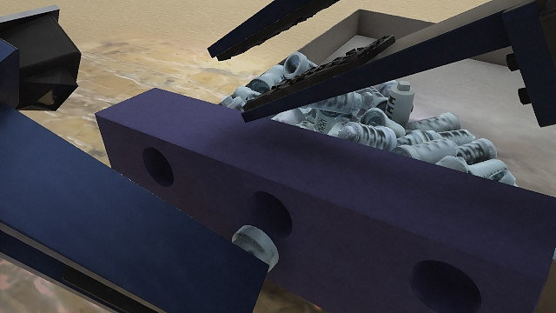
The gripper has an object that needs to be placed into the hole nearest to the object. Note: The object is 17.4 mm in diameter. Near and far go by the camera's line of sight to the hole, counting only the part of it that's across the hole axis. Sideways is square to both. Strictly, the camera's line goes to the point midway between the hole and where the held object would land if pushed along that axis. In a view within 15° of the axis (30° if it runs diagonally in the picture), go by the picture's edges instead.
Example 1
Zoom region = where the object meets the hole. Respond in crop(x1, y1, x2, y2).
crop(200, 160, 340, 300)
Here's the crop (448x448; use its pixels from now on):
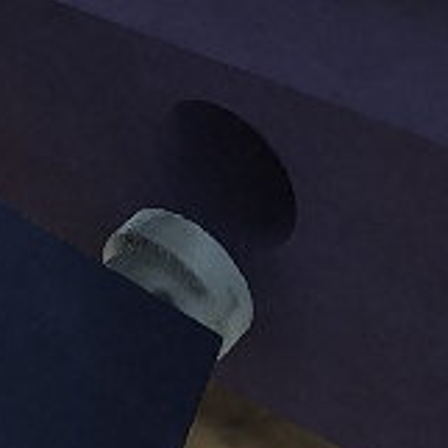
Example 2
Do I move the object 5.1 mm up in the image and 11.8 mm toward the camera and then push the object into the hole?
Not yet. Tilt the object's back end 2° up in the image and 4° toward the camera, pivoting on its leading end. Then make that move, and slide it straight in.
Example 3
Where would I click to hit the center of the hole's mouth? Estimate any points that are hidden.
(223, 176)
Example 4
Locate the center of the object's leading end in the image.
(191, 270)
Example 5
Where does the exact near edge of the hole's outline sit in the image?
(263, 138)
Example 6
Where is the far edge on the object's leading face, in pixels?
(163, 294)
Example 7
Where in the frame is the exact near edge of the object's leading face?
(222, 244)
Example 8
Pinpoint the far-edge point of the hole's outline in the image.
(186, 211)
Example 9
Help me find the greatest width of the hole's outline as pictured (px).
178
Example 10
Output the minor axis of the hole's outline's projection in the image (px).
106
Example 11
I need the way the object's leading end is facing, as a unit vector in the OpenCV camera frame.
[0.60, -0.51, 0.62]
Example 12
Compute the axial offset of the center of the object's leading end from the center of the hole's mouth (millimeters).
3.0
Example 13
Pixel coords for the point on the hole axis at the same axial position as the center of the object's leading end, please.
(205, 192)
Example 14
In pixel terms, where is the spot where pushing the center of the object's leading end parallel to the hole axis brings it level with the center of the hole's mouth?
(208, 254)
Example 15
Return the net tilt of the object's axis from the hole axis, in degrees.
5
